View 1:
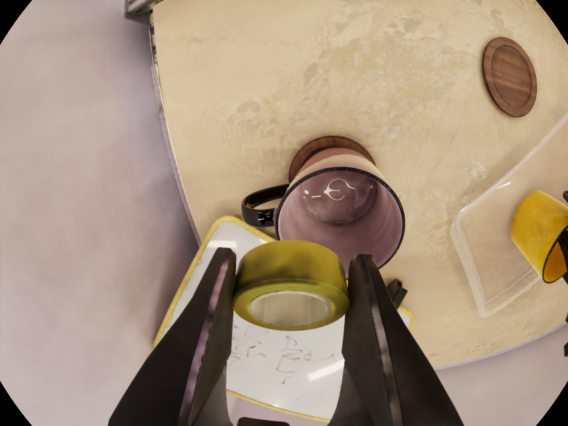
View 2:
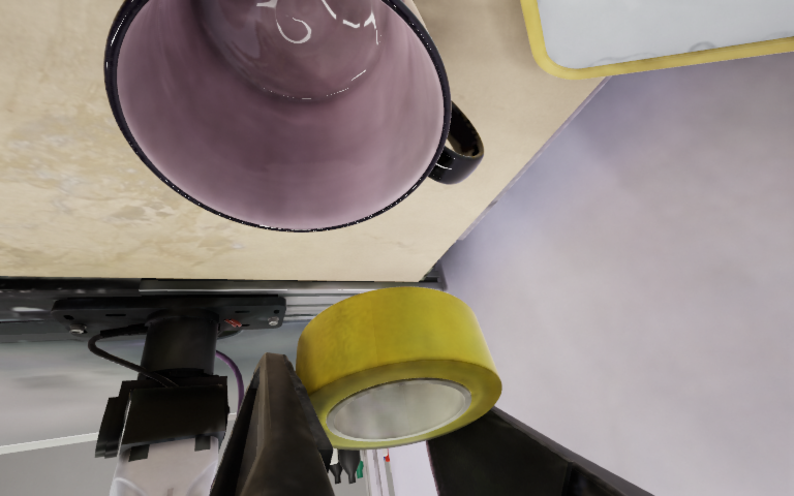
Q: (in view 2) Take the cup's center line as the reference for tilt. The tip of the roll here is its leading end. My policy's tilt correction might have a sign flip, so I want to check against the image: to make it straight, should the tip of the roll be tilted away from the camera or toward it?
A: The tip should be tilted toward the camera.

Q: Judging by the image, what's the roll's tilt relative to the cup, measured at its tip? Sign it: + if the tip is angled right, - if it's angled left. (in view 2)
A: 3°

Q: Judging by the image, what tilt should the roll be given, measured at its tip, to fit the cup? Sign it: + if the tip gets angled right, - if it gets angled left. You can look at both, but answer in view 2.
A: -3°

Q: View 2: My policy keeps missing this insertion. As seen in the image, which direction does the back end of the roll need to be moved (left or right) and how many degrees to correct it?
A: Right, 3 degrees

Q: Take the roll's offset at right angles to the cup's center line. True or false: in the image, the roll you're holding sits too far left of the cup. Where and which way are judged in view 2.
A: False

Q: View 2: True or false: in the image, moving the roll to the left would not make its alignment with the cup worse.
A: True

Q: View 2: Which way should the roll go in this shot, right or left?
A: It should go left.

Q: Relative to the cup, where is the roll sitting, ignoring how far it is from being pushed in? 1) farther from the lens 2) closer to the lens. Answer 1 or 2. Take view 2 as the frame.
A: 1
